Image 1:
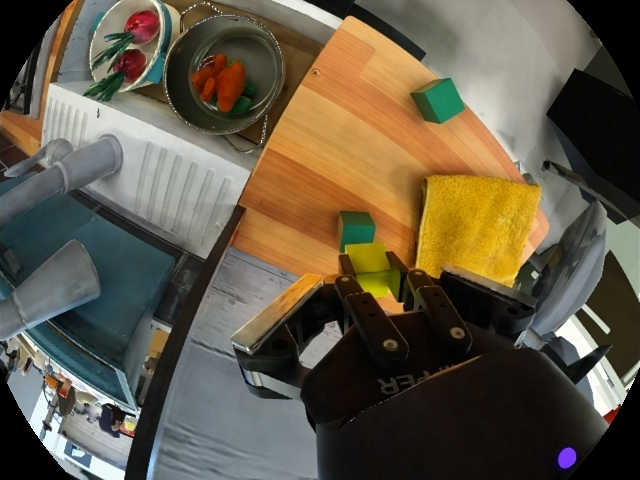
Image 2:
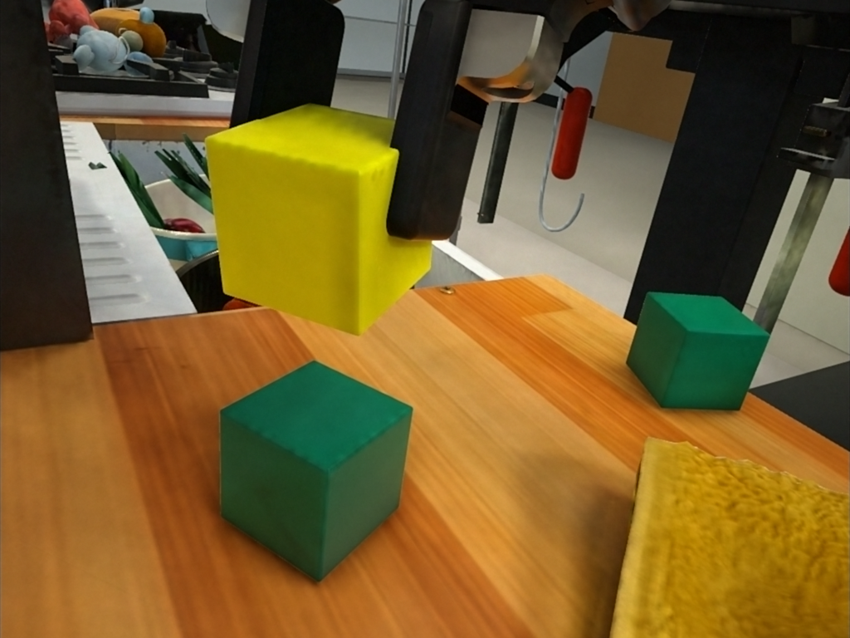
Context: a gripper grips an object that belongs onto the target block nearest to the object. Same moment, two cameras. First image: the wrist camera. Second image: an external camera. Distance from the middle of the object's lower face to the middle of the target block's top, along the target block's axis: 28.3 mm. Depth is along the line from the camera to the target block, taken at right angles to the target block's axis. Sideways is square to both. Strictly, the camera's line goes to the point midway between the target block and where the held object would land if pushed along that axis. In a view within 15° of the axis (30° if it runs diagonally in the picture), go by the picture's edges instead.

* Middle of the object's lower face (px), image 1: (363, 257)
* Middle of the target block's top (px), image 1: (357, 240)
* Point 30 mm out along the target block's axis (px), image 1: (364, 260)
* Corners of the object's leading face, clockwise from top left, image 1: (345, 244), (383, 241), (379, 268), (345, 271)
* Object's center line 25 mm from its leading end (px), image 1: (369, 281)
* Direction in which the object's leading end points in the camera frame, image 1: [-0.03, -0.63, 0.78]
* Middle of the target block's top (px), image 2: (320, 407)
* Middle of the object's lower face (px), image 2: (332, 281)
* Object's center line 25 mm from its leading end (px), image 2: (329, 155)
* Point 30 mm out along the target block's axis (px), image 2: (329, 277)
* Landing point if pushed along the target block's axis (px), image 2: (323, 402)
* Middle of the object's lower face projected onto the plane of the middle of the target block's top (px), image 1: (357, 238)

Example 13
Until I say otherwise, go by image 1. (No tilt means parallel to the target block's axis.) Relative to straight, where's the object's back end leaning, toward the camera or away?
It's leaning away from the camera.

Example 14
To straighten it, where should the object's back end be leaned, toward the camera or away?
It should be leaned toward the camera.

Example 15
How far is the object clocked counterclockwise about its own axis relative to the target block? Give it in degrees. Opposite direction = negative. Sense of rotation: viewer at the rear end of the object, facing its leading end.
8

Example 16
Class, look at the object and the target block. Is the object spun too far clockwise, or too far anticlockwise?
anticlockwise

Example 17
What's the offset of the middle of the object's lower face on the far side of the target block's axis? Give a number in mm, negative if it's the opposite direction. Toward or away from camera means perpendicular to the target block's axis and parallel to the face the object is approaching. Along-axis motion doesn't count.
-1.9

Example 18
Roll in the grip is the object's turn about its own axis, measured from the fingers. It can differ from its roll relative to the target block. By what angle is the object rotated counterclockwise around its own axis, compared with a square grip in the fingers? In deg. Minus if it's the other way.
2
